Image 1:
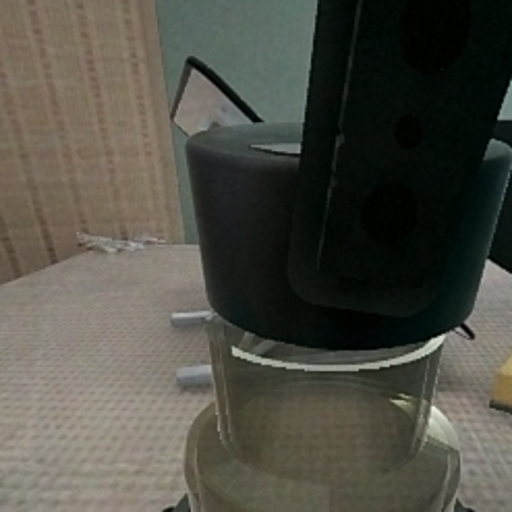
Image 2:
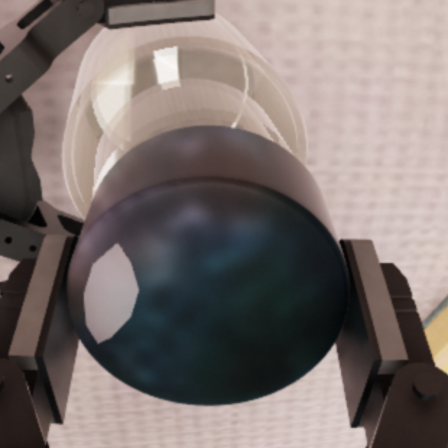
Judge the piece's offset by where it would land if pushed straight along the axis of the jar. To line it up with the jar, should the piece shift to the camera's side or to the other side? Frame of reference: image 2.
the camera's side
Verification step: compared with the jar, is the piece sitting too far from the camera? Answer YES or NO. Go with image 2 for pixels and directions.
YES
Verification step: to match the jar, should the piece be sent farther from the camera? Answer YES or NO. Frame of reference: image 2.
NO
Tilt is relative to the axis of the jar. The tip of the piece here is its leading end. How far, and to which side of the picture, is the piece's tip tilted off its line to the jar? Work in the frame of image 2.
8° to the right
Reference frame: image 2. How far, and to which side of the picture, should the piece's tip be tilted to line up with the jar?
8° to the left
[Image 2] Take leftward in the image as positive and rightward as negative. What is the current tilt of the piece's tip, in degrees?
-8°
